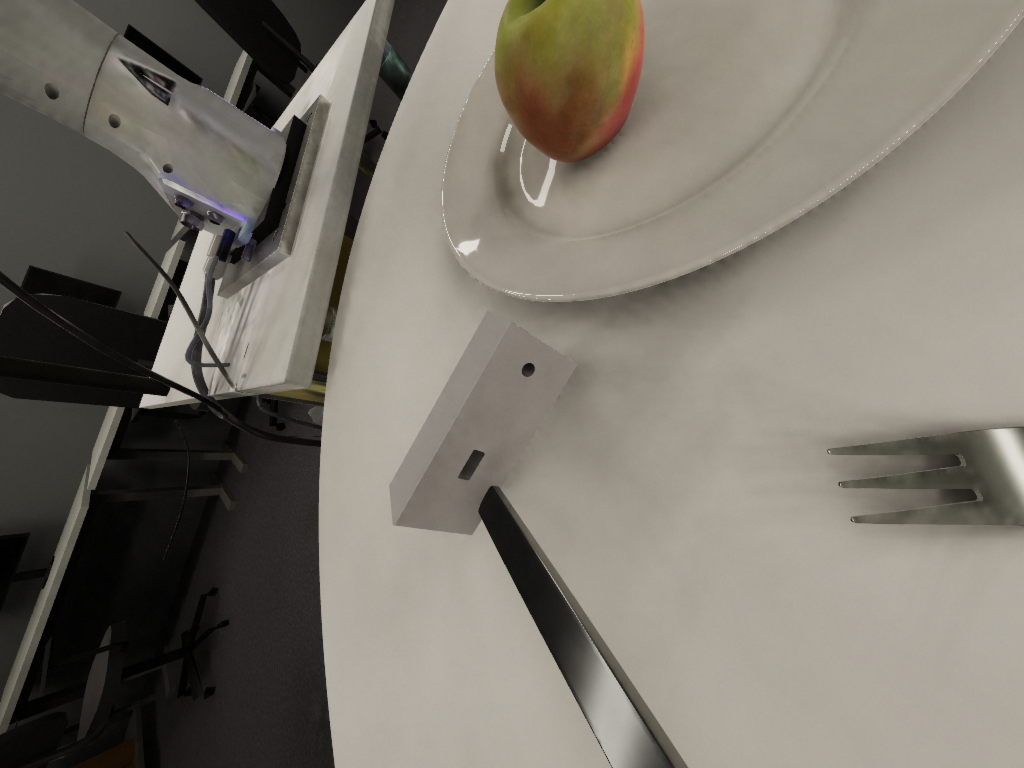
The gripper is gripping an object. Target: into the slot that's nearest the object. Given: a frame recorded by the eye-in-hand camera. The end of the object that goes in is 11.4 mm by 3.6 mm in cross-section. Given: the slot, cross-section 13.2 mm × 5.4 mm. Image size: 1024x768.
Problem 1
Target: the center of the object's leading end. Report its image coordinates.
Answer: (487, 497)
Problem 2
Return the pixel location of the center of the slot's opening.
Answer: (471, 465)
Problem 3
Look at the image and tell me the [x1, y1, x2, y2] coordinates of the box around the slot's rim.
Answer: [457, 449, 485, 480]
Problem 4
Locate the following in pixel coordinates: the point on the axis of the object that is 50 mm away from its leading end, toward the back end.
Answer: (585, 657)
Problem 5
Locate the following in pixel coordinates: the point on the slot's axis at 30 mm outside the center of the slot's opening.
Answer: (501, 524)
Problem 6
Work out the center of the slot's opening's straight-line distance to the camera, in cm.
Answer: 11.9 cm
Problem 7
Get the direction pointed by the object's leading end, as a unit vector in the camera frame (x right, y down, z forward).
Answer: [-0.47, -0.34, 0.82]
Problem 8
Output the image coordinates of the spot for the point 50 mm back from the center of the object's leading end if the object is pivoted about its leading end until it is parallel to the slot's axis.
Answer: (572, 667)
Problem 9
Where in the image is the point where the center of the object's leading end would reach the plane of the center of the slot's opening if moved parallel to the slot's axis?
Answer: (473, 469)
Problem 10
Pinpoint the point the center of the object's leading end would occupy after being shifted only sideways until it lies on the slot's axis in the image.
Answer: (485, 492)
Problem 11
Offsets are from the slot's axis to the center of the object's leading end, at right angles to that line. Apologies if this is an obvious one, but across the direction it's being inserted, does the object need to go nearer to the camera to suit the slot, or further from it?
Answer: nearer
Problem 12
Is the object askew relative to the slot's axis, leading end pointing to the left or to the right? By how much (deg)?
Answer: Left, 4°
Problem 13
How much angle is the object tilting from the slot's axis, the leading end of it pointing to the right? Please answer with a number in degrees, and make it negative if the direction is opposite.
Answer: -4
